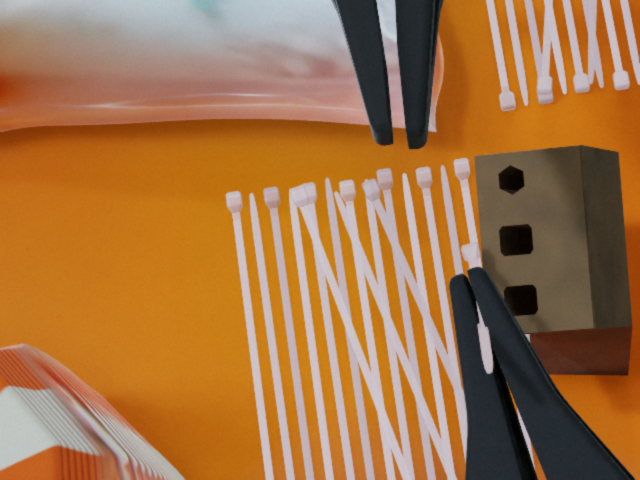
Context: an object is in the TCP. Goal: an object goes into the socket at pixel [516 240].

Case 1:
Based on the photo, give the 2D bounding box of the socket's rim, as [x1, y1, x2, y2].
[498, 223, 533, 256]
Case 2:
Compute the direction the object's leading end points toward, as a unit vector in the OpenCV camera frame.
[0.02, -0.24, 0.97]
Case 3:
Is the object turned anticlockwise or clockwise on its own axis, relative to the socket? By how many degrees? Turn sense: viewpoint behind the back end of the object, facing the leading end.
Anticlockwise, 10°
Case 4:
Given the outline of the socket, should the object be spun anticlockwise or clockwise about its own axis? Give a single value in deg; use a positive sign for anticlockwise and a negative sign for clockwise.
-10
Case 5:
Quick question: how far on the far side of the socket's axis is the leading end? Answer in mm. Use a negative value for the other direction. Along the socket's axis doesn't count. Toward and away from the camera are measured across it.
10
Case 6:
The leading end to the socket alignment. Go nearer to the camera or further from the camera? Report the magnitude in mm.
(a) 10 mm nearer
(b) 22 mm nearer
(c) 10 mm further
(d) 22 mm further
a
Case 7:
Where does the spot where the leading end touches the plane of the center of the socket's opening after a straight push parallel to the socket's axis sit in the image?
(476, 249)
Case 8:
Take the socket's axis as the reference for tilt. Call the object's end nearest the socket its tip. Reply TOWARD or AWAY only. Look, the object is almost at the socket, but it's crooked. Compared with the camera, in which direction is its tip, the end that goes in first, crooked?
AWAY
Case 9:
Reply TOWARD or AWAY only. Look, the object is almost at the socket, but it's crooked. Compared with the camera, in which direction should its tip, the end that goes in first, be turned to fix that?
TOWARD
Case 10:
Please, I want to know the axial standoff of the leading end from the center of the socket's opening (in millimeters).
5 mm
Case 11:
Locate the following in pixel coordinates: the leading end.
(470, 249)
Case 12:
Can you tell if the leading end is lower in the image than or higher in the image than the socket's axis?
Lower
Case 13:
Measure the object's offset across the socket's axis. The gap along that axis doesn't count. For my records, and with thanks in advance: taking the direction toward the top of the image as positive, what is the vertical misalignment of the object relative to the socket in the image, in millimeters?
-3 mm
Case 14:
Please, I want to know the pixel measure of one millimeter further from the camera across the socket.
4.1
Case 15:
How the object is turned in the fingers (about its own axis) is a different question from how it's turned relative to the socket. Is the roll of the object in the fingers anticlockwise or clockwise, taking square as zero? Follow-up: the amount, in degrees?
Clockwise, 4°
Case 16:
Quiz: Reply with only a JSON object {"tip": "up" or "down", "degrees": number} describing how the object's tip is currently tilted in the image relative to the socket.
{"tip": "up", "degrees": 14}
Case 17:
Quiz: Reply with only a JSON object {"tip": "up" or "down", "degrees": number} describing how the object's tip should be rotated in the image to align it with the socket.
{"tip": "down", "degrees": 14}
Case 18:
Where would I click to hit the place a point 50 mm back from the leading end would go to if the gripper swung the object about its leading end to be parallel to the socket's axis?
(400, 246)
